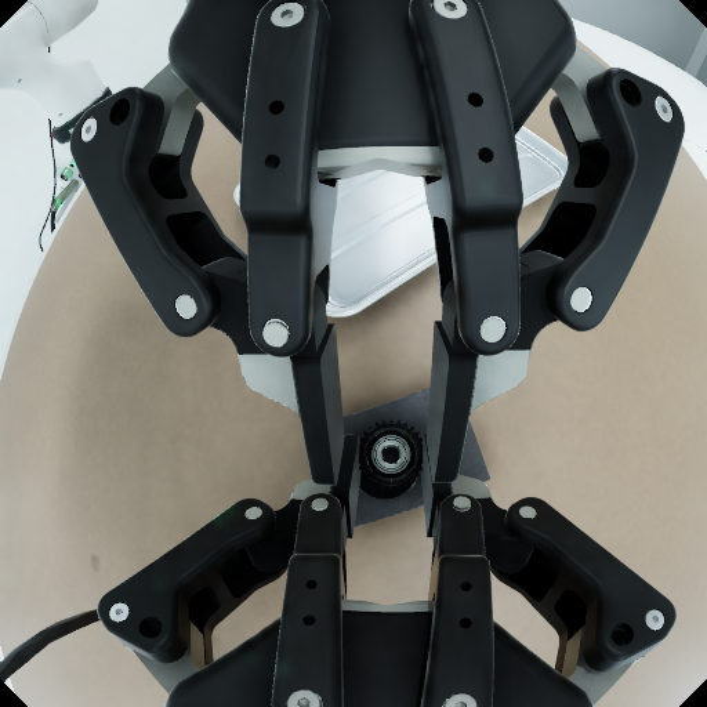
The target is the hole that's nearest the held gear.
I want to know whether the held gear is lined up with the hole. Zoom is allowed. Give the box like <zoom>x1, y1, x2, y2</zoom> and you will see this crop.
<zoom>300, 350, 480, 530</zoom>
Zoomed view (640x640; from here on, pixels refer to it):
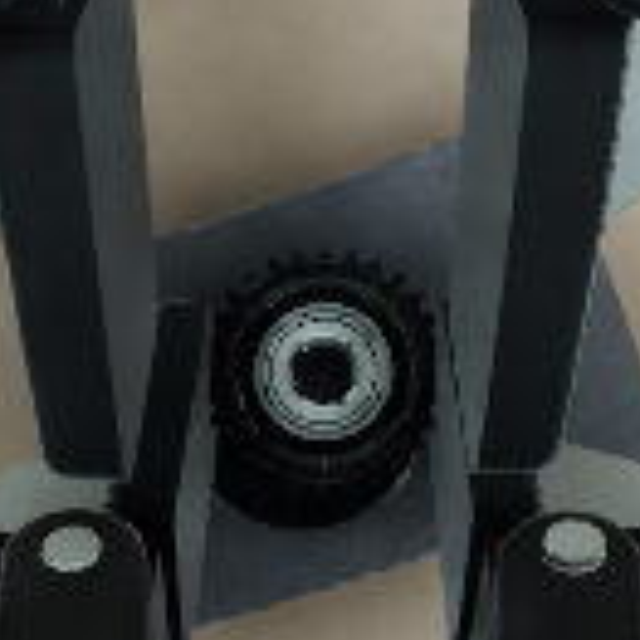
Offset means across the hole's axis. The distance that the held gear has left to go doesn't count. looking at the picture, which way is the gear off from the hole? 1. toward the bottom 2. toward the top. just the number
2
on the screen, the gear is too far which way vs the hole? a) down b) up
b
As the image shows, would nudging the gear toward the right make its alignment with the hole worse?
Yes
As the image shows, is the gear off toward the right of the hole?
Yes
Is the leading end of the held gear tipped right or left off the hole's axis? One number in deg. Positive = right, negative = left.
1
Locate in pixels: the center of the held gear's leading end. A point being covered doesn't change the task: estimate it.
x=323, y=374
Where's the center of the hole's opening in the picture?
x=302, y=415
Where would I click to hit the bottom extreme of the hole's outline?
x=303, y=536
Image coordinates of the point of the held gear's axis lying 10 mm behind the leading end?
x=323, y=371
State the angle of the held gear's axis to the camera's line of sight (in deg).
2
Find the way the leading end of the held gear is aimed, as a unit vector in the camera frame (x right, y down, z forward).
[0.11, 0.33, 0.94]
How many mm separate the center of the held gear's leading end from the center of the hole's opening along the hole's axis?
Hard to tell when looking along the axis: roughly 0 to 9 mm. A look from the side would settle it.
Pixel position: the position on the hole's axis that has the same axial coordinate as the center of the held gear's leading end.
x=302, y=415
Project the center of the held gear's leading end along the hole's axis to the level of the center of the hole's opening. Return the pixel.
x=323, y=374
